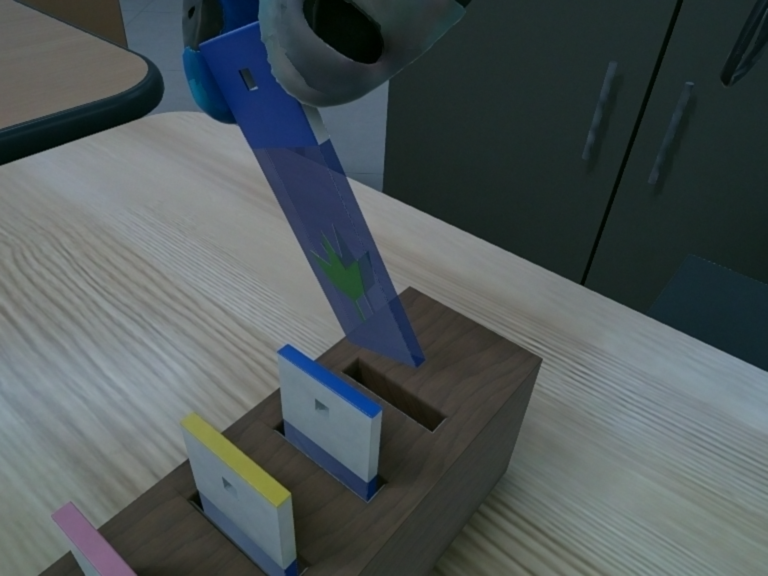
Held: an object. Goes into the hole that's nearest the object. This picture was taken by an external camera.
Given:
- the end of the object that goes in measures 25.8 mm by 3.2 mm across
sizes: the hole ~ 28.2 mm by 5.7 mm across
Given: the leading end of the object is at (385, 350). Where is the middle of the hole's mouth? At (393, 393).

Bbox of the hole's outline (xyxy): [342, 358, 448, 432]
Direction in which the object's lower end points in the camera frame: [0.36, 0.81, 0.47]
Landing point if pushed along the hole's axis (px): (382, 387)

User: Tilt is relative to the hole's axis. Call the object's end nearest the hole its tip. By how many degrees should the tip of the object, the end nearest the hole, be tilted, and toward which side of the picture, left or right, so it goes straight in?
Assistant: 24.6° to the left

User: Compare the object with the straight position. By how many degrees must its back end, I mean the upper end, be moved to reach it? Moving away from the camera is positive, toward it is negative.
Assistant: -8.0°

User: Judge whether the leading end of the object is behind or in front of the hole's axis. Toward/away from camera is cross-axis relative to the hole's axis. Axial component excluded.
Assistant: Behind

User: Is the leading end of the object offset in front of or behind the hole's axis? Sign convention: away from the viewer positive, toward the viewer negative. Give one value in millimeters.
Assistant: 1.4

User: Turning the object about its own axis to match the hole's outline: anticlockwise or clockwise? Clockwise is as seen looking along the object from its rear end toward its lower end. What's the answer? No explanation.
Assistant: Anticlockwise

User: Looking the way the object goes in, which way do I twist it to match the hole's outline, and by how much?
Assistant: Counterclockwise, 6.4°
